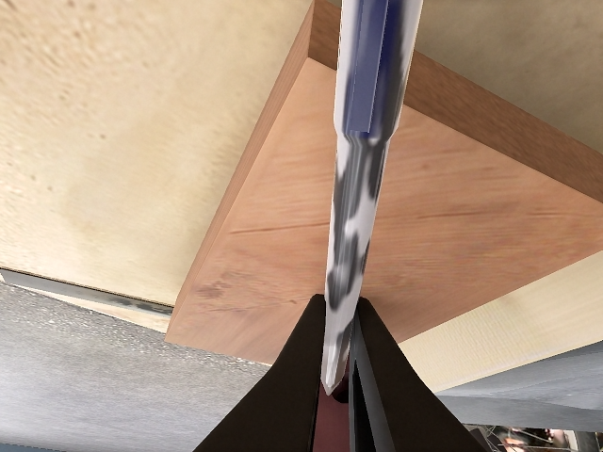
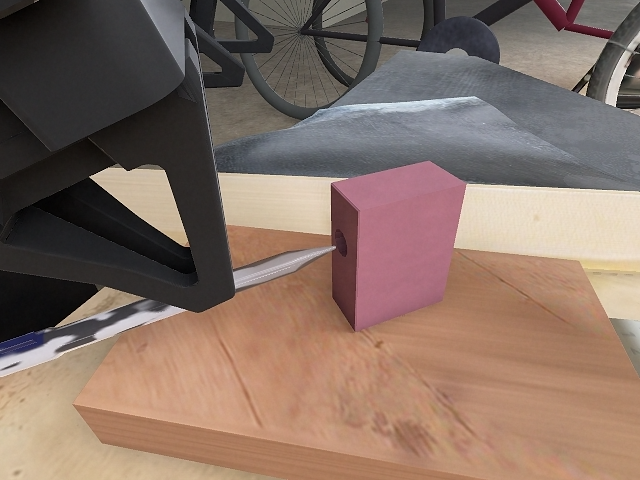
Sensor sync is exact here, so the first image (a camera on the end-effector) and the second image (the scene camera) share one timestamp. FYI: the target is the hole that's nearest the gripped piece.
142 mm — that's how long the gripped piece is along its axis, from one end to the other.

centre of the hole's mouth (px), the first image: [344, 387]
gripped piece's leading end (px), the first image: [328, 394]
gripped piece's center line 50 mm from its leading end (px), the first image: [340, 304]
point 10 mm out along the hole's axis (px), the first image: [343, 379]
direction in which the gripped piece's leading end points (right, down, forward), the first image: [-0.01, 0.75, 0.66]
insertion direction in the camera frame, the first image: [0.14, 0.61, 0.78]
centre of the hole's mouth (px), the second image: [341, 243]
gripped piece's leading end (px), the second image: [335, 246]
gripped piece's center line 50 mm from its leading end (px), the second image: [195, 294]
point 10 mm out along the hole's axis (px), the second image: [315, 250]
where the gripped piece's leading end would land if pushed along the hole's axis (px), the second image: [347, 243]
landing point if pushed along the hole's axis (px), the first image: [329, 397]
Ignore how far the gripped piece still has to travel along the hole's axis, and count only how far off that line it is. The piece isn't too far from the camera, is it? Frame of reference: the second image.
No, it isn't.
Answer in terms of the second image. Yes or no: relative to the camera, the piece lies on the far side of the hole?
No
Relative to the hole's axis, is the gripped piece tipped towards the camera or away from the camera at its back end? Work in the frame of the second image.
away
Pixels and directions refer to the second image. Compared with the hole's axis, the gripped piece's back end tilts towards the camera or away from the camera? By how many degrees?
away, 14°
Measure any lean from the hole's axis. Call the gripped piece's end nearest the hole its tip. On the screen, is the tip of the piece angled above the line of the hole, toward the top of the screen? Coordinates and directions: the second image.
Yes
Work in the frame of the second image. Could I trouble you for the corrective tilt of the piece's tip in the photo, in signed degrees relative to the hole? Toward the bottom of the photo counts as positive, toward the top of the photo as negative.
+3°
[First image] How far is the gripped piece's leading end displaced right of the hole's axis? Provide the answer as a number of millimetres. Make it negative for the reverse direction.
-5
